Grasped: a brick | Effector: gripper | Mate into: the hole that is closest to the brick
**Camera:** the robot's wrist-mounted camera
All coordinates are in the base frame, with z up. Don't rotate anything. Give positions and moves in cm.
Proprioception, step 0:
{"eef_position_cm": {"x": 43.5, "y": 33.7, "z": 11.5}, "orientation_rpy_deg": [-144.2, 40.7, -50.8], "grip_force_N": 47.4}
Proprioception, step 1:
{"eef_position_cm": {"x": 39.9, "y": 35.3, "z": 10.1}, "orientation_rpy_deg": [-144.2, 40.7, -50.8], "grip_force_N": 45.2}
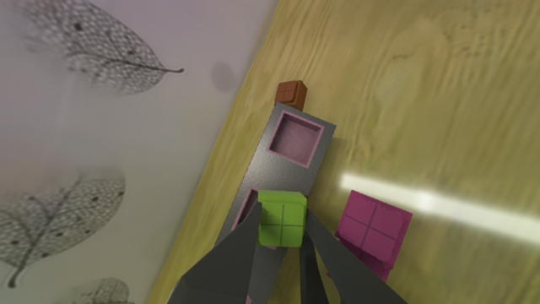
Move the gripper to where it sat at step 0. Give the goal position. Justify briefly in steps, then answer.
Now at {"x": 39.9, "y": 35.3, "z": 10.1}
Move by {"x": 3.6, "y": -1.6, "z": 1.4}
x: 39.9 + 3.6 = 43.5
y: 35.3 - 1.6 = 33.7
z: 10.1 + 1.4 = 11.5
Answer: {"x": 43.5, "y": 33.7, "z": 11.5}
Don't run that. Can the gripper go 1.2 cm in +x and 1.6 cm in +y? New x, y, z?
{"x": 41.1, "y": 36.9, "z": 10.1}
